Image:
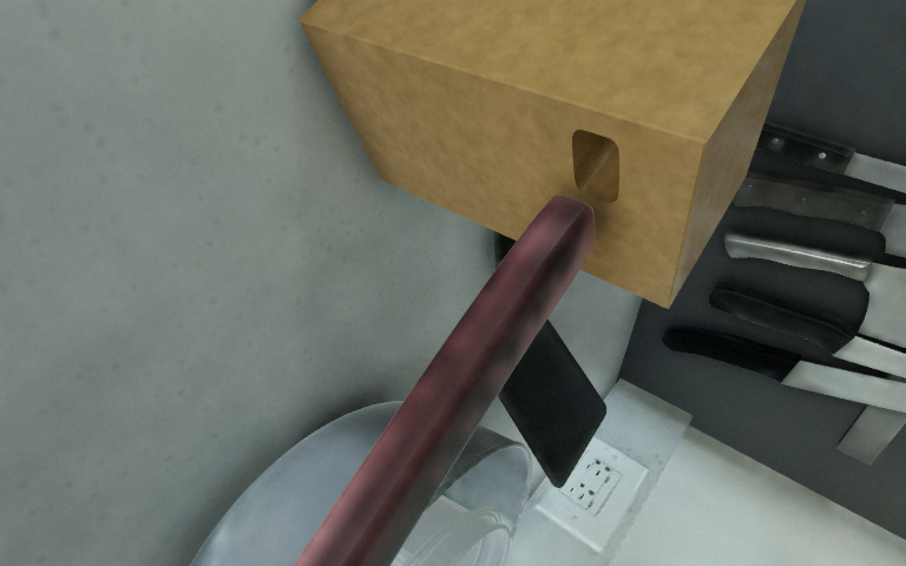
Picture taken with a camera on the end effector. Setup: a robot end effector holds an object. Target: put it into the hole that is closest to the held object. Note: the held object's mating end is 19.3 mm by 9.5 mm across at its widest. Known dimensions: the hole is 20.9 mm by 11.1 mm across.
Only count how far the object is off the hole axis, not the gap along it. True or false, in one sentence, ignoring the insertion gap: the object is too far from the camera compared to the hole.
False, it is not too far from the camera.

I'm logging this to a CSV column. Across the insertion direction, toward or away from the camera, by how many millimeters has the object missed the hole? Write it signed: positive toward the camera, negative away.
3.3

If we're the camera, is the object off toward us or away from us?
toward us

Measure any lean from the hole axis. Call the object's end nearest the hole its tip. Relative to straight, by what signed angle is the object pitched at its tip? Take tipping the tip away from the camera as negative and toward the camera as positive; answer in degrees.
+4°

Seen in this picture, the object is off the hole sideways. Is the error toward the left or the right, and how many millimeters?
Toward the right, 2.7 mm

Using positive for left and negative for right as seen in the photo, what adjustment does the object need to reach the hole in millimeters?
+2.7 mm
